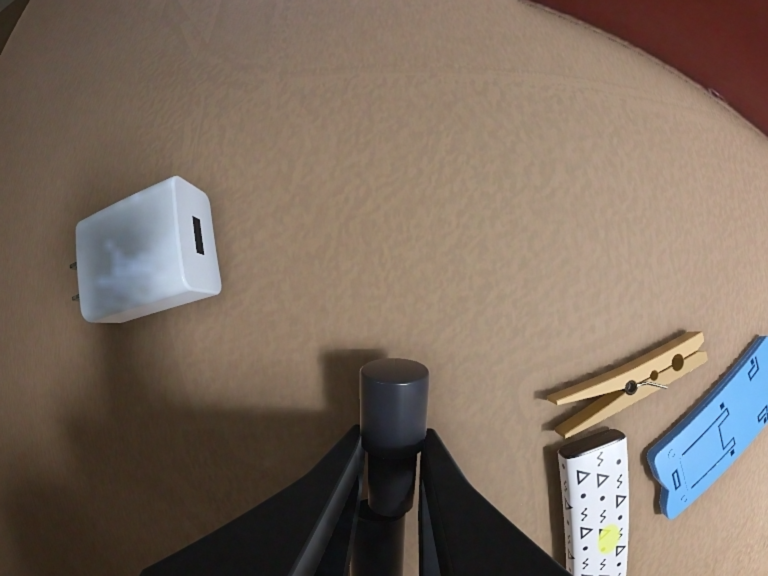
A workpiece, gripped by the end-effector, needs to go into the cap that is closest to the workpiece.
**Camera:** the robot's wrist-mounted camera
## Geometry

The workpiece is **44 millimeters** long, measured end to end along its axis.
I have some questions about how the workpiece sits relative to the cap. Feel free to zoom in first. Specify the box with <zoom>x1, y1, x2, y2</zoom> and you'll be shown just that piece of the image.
<zoom>330, 300, 590, 560</zoom>
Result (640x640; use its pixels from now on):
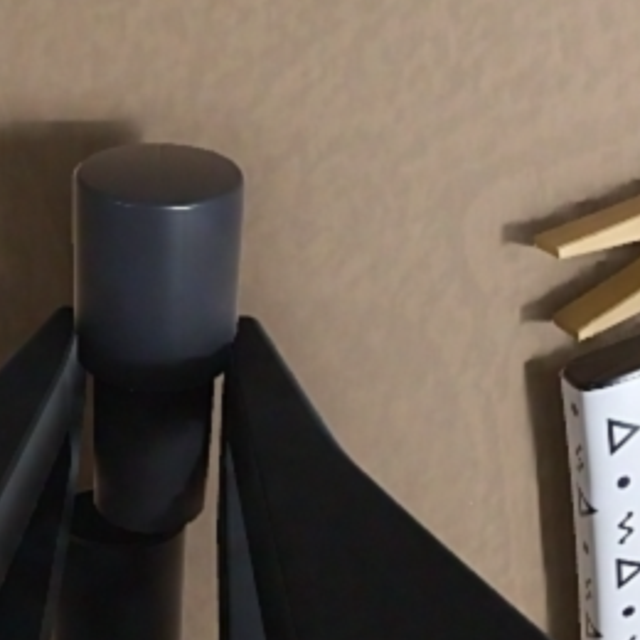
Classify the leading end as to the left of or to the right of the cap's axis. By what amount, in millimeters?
right, 4.0 mm
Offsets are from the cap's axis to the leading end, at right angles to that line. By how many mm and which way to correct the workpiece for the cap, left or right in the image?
4.0 mm left
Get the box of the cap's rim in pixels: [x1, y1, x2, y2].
[54, 487, 179, 544]
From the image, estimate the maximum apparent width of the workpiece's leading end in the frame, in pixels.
113 px
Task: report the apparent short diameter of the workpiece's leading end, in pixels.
70 px
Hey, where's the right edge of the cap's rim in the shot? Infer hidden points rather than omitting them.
(179, 515)
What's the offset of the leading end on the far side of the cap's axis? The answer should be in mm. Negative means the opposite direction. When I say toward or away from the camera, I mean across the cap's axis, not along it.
-2.9
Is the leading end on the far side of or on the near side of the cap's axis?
near side
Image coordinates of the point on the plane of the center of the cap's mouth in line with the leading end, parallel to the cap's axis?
(149, 526)
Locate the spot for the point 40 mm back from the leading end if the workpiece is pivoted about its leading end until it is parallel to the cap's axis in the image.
(156, 178)
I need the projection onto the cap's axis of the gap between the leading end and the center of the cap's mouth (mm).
4.3 mm
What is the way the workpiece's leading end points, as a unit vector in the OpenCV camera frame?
[-0.02, 0.99, 0.15]
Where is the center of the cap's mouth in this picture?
(116, 514)
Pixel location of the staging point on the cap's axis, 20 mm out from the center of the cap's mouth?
(118, 371)
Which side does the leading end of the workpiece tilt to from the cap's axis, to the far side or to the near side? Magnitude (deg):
far side, 13.7 deg
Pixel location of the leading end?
(150, 496)
